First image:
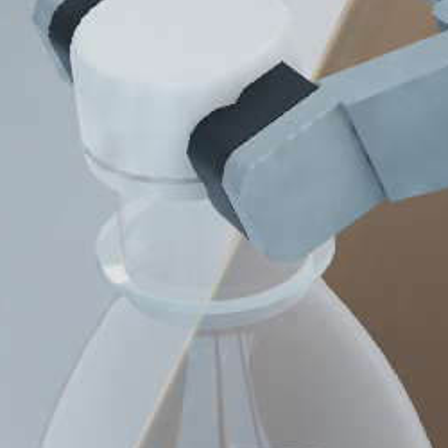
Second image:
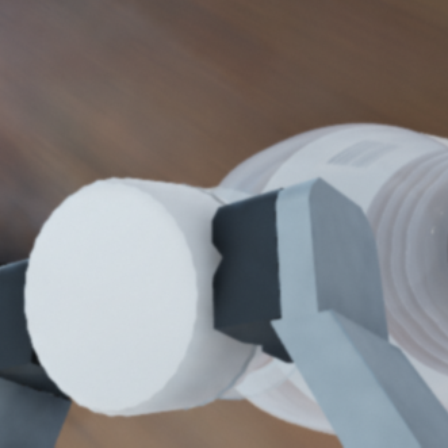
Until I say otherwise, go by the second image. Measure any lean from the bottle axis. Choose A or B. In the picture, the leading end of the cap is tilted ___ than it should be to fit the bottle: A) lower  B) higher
A

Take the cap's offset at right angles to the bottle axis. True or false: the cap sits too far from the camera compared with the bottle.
False
